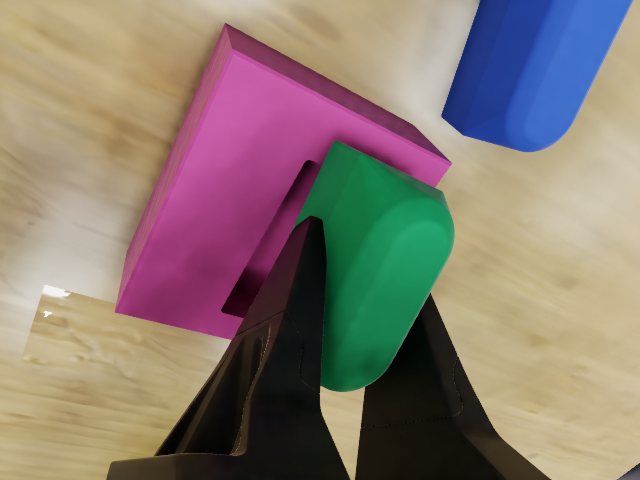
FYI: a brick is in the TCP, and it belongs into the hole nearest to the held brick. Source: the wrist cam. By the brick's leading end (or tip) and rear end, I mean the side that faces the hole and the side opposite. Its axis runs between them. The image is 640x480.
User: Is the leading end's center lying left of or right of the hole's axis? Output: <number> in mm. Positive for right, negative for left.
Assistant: +10
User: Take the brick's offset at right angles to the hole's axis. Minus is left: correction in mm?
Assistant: -10 mm
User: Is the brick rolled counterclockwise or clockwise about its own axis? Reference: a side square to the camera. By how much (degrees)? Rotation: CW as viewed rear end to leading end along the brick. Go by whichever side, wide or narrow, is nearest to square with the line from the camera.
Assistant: counterclockwise, 22°
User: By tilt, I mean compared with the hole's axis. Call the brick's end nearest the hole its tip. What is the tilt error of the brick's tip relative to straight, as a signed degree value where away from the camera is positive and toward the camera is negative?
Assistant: +8°
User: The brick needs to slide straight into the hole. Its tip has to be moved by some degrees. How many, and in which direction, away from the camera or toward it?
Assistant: 8 degrees, toward the camera.
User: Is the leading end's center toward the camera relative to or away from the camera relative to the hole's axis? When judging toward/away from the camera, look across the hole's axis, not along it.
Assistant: toward
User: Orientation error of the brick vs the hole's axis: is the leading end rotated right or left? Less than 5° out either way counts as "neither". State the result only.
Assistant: left
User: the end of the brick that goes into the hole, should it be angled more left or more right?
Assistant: right
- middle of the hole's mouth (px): (303, 256)
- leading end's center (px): (331, 248)
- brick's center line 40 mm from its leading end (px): (390, 308)
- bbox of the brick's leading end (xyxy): [249, 138, 412, 339]
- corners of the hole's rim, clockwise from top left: (306, 158), (393, 196), (300, 333), (219, 312)
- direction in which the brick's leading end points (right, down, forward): [-0.36, -0.37, 0.86]
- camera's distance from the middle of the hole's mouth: 16.9 cm
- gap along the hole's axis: 10 mm
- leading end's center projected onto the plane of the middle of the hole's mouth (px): (325, 232)
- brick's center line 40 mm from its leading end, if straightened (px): (366, 335)
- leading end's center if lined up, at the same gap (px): (308, 273)
